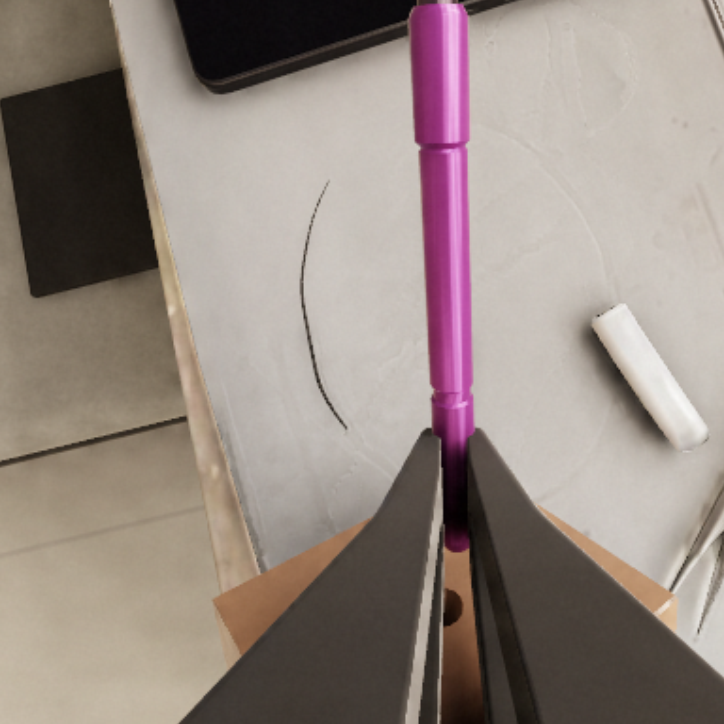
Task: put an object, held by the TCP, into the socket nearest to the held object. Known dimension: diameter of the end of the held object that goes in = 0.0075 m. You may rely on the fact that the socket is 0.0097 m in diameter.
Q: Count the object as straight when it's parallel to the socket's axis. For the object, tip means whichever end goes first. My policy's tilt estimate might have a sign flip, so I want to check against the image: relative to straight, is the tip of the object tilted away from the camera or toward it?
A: The tip is tilted away from the camera.
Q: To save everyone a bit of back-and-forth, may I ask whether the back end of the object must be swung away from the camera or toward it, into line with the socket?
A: Away
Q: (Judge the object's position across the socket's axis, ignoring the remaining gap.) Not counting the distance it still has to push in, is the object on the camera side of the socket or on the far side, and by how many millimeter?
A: On the far side, 2.4 mm.
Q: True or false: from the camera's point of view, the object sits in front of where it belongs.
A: False
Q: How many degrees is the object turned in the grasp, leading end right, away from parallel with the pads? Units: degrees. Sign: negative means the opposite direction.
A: 0.7
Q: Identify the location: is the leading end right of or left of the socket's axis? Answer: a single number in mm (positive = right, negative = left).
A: 4.5
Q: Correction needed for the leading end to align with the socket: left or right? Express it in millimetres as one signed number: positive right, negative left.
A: -4.5
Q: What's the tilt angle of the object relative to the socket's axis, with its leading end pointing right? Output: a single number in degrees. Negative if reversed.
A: -1.2
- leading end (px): [457, 542]
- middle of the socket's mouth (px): [438, 607]
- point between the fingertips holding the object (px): [453, 452]
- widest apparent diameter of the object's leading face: 37 px
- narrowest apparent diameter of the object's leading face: 27 px
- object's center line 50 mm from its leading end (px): [448, 298]
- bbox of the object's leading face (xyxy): [439, 529, 475, 556]
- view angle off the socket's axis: 44.8°
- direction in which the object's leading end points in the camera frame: [0.04, 0.94, 0.33]
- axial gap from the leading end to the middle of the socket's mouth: 12.6 mm
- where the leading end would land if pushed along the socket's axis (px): [460, 595]
